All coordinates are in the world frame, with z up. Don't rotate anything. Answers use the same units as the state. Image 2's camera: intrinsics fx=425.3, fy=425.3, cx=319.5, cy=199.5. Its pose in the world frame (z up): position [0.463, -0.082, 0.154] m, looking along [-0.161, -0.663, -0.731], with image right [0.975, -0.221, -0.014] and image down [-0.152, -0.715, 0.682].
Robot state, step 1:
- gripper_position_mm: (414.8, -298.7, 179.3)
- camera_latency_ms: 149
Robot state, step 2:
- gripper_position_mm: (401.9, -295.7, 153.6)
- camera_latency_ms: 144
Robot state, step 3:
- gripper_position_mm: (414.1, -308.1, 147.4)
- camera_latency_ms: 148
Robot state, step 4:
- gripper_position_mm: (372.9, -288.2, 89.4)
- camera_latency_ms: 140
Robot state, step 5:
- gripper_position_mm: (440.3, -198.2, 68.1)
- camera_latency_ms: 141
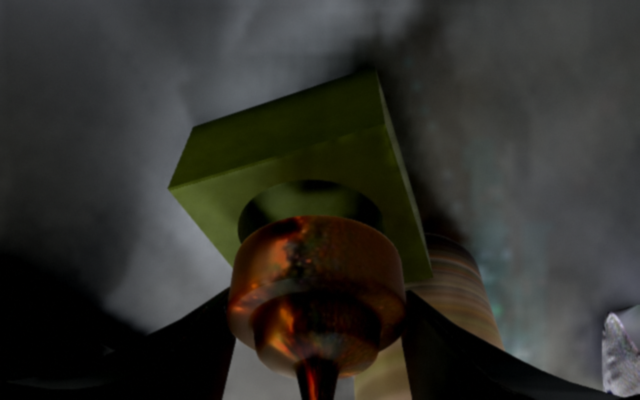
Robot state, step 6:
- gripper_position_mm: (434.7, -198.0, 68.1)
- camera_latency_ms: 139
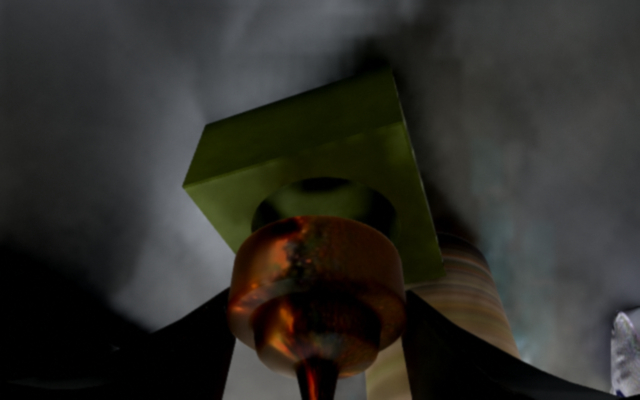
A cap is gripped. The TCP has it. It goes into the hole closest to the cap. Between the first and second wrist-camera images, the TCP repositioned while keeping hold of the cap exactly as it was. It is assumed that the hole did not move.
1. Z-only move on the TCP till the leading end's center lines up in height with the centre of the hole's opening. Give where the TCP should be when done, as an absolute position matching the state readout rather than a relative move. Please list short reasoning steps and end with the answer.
Now at (434.7, -198.0, 68.1)
Move by (0.0, 0.0, -22.2)
x: 434.7 + 0.0 = 434.7
y: -198.0 + 0.0 = -198.0
z: 68.1 - 22.2 = 45.9
Answer: (434.7, -198.0, 45.9)
